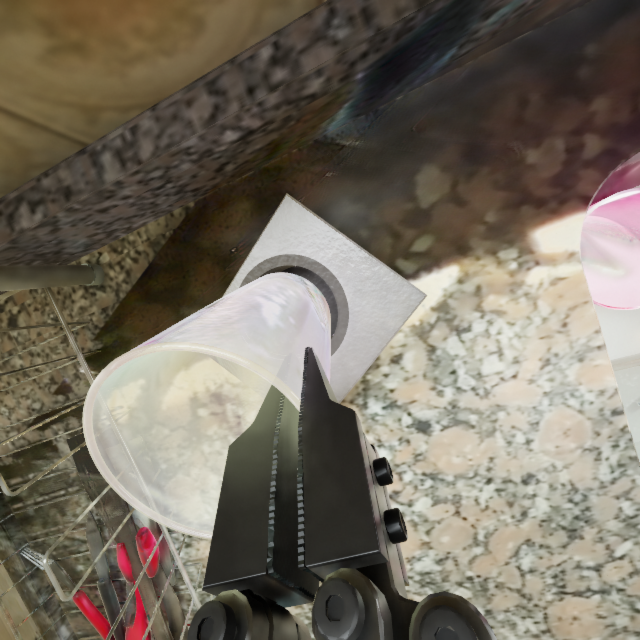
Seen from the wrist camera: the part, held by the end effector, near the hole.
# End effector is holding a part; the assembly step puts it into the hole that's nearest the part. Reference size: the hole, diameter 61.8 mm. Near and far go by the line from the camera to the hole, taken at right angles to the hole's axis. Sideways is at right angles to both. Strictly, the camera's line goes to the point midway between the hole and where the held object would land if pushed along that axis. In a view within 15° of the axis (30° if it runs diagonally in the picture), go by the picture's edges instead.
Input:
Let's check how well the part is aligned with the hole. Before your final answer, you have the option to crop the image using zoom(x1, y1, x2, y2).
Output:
zoom(130, 180, 440, 490)
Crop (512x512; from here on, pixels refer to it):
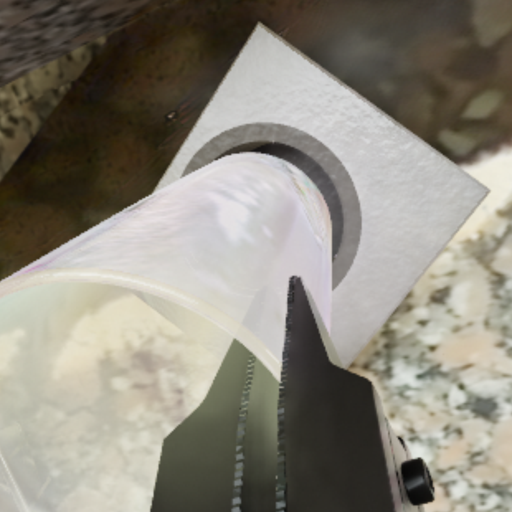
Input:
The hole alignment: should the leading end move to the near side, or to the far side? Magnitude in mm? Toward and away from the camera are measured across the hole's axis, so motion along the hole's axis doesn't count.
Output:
far side, 0.5 mm
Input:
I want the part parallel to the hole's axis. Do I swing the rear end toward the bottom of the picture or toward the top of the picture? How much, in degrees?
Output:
up, 12 degrees
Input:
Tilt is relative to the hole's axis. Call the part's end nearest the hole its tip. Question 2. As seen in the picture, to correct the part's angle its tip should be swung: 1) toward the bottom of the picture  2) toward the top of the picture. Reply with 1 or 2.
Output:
1
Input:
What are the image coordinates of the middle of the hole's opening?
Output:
(264, 221)
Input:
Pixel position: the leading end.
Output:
(256, 225)
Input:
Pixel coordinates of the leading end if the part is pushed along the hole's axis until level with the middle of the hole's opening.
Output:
(265, 220)
